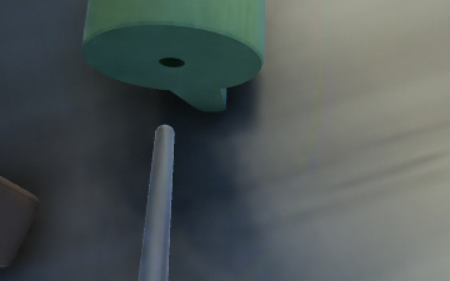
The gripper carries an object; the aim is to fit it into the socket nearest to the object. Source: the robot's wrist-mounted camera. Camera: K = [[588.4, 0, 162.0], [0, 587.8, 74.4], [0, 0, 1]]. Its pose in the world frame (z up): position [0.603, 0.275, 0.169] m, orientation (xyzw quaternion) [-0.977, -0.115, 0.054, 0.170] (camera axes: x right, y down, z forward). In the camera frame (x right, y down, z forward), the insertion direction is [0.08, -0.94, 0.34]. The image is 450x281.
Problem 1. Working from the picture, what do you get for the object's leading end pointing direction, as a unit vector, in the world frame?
[-0.18, 0.97, -0.18]
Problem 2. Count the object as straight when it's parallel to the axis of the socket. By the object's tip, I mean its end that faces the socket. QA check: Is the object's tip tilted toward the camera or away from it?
The tip is tilted 10° away from the camera.
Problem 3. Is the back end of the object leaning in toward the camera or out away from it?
toward
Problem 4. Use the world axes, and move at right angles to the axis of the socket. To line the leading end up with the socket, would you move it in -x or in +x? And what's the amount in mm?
0 mm
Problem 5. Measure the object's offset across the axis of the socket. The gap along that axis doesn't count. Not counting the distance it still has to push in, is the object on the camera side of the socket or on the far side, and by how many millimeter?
On the camera side, 9 mm.
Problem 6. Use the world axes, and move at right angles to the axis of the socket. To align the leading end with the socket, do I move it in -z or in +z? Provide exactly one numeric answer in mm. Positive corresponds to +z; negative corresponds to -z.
-9
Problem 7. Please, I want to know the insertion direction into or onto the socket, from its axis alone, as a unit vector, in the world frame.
[-0.16, 0.99, 0.00]
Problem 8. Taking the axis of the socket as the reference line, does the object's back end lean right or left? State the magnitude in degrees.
0 deg
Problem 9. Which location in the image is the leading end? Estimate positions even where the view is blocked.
(165, 126)
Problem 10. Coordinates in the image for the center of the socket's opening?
(171, 62)
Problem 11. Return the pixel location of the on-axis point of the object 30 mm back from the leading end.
(153, 271)
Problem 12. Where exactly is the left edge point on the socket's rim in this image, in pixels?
(158, 61)
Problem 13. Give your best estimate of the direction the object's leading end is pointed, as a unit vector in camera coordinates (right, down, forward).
[0.07, -0.86, 0.50]
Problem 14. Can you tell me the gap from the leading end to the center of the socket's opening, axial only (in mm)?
18 mm
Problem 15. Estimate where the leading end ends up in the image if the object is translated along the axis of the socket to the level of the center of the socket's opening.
(172, 47)
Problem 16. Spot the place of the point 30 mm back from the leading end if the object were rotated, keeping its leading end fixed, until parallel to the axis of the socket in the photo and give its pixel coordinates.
(152, 275)
